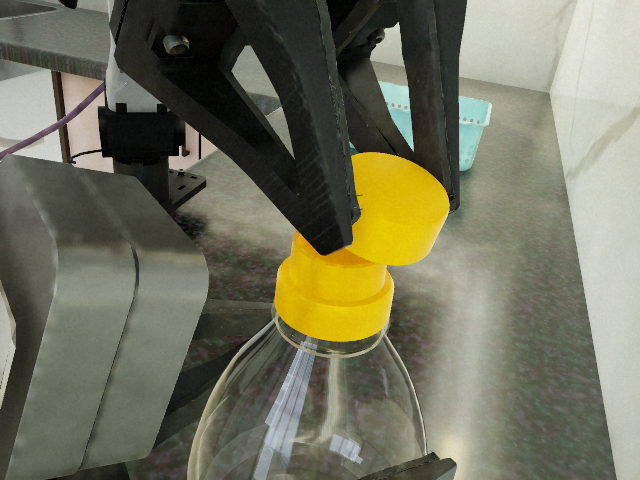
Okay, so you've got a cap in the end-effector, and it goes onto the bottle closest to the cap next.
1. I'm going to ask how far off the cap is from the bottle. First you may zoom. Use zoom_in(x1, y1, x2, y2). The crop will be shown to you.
zoom_in(230, 50, 550, 370)
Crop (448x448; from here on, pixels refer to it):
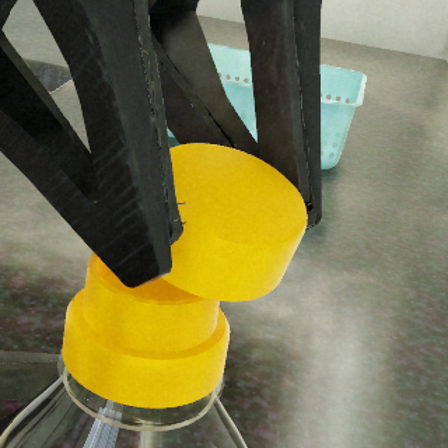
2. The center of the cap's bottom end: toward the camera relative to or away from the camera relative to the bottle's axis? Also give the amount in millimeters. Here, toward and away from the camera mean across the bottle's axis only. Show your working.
Bottom at [207, 244], bottle at [155, 266]
Gap along the axis ≈ 5.4 mm
Pushed straight on, it lands at [202, 270]
Its miss has a component of 3.8 px away from the camera
Scale that way ≈ 2.65 px/mm
Offset = 3.8 / 2.65 = 1.4 mm
Answer: away, 1.4 mm
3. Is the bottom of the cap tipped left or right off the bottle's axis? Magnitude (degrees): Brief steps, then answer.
Bottom at [207, 244]
10 mm back along its center line: [225, 202]
If it were straight, that would be at [216, 194]
The difference has a component of 9.3 px right
At about 5.78 px/mm, that's 9.3 / 5.78 = 1.6 mm
Its top leans asin(1.6 / 10) = 9° that way, so its bottom points left
Answer: left, 9°
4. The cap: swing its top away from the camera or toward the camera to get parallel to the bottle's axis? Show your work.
If it were straight, the cap would be seen about 63° from end-on
It's seen about 53° from end-on
Its top leans 63 - 53 = 10° toward the camera, so its bottom points away from the camera
Answer: away
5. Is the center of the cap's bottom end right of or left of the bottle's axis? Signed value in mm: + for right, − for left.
8.7
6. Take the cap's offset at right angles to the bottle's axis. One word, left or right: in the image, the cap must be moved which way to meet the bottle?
left
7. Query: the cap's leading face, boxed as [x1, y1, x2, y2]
[130, 194, 283, 302]
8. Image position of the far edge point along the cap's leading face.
[215, 199]
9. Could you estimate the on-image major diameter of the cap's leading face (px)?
161 px
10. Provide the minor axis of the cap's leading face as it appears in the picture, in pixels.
97 px
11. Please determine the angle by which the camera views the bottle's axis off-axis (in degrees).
61°
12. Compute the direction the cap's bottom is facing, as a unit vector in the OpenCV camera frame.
[-0.24, 0.72, 0.65]
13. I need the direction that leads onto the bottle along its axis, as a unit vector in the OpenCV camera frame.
[-0.11, 0.86, 0.49]
